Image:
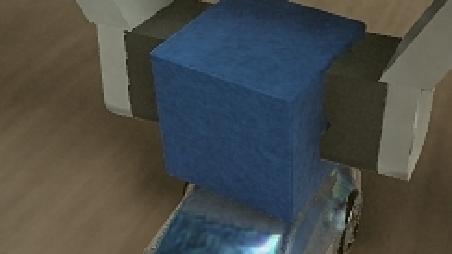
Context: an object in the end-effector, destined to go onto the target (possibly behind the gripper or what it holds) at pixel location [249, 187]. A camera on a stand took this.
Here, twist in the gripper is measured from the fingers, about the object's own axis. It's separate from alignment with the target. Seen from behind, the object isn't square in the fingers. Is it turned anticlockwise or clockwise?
clockwise

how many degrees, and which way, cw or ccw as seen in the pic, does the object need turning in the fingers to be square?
10° ccw

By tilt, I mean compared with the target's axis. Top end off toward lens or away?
toward

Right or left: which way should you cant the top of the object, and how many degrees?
Right, 2 degrees

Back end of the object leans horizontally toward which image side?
Left

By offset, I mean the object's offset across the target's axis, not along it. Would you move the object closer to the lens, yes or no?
Yes

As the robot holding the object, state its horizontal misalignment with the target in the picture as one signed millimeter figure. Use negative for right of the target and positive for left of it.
-2.7 mm
